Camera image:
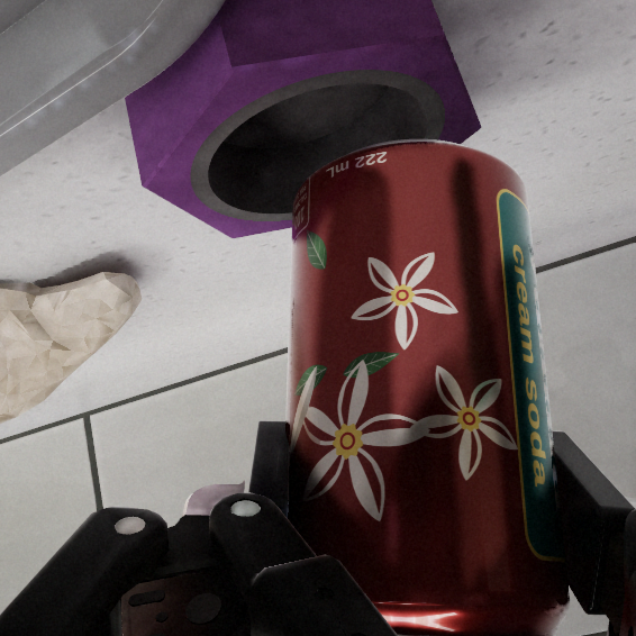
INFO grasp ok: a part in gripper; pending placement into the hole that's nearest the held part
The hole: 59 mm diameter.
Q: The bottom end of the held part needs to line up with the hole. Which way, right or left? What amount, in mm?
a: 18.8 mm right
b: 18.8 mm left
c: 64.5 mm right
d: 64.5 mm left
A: b
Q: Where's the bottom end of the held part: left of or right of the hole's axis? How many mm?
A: 18.8 mm right
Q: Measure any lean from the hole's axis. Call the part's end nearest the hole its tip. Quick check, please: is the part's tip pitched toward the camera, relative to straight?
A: No
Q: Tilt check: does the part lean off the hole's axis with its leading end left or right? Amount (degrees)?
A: 15 degrees right
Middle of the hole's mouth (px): (318, 157)
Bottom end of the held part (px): (406, 190)
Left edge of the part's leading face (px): (313, 199)
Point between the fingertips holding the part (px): (404, 456)
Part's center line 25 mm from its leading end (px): (408, 280)
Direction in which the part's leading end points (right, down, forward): [0.04, -0.93, 0.36]
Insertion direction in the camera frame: [-0.23, -0.92, 0.32]
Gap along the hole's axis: 16.0 mm
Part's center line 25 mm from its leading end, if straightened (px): (436, 279)
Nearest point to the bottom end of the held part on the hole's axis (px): (334, 210)
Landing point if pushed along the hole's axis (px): (388, 137)
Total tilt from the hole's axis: 16 degrees
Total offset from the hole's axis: 18.9 mm
